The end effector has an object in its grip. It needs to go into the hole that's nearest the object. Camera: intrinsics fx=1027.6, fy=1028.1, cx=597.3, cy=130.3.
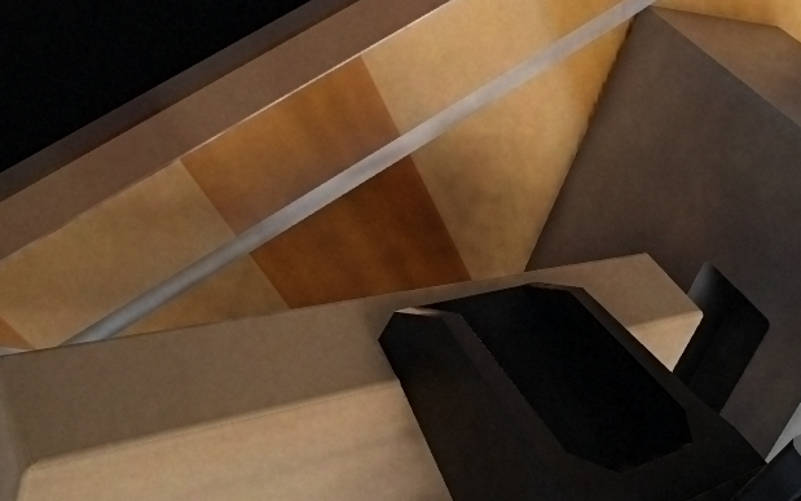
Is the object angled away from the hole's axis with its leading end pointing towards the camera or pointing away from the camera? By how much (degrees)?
0 degrees
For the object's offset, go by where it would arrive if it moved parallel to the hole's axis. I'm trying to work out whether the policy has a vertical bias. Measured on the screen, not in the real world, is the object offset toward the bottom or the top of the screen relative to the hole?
Top
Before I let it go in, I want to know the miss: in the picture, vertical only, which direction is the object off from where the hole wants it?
Up
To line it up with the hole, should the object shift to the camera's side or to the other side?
the camera's side
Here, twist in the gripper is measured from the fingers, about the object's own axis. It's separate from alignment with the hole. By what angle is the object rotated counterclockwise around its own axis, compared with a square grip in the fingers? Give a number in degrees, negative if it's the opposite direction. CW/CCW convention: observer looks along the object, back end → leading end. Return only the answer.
+10
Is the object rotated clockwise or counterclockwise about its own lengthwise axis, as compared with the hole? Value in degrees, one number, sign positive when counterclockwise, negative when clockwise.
-2
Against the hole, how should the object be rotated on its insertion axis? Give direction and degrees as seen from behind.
Anticlockwise 2°
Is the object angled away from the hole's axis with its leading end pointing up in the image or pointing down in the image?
up
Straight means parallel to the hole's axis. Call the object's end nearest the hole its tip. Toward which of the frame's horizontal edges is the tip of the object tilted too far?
Toward the top edge
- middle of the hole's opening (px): (697, 363)
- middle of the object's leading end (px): (638, 352)
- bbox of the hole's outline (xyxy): [631, 258, 771, 467]
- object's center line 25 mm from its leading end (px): (511, 379)
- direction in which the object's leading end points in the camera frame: [0.73, 0.00, 0.68]
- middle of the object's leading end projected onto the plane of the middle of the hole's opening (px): (682, 345)
